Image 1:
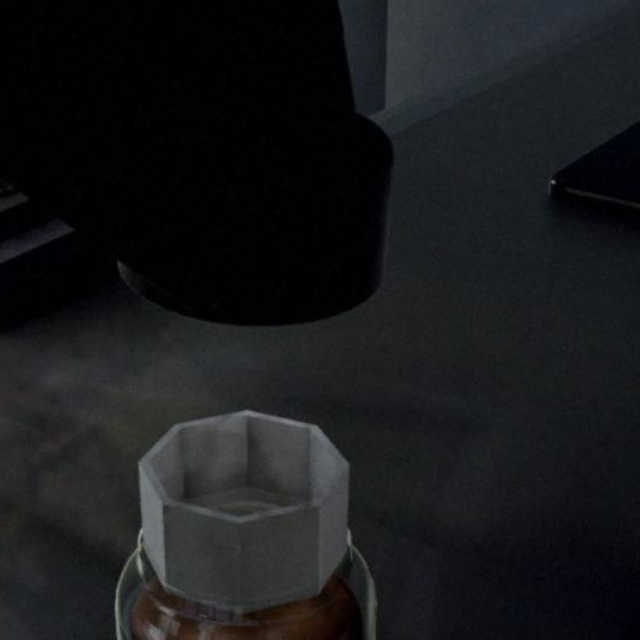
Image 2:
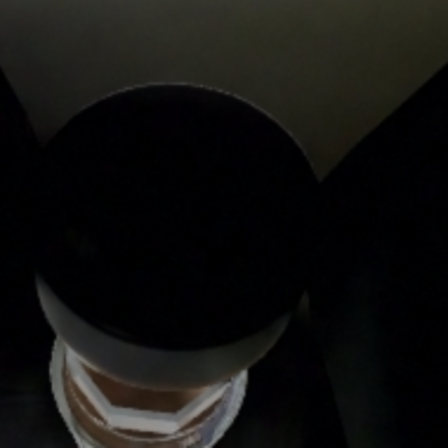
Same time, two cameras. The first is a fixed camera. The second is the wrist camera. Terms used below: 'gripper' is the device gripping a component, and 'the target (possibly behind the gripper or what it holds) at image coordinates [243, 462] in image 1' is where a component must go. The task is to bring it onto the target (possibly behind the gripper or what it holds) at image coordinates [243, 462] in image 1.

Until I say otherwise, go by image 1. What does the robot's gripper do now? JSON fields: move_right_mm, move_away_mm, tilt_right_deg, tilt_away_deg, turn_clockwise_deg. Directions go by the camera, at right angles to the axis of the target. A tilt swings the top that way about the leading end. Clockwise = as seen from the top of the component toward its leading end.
{"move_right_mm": -1.6, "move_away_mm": 1.4, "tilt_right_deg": -3, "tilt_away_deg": 2, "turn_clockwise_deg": 0}
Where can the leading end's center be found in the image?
[250, 264]
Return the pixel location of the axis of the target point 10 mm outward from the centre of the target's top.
[242, 404]
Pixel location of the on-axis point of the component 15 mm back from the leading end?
[255, 163]
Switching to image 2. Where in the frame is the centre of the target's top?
[153, 338]
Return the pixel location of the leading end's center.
[168, 265]
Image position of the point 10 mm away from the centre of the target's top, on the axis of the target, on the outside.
[155, 323]
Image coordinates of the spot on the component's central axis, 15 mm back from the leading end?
[175, 215]
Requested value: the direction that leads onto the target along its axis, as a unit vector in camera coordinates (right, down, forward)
[-0.05, 0.57, 0.82]
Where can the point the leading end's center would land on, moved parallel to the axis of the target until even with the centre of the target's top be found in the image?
[157, 327]
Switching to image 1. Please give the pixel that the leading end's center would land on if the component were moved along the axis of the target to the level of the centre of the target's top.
[254, 467]
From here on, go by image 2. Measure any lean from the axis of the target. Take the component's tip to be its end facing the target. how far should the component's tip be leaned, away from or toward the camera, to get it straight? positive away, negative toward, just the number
+4°
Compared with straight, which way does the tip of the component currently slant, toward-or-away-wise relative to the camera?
Toward the camera
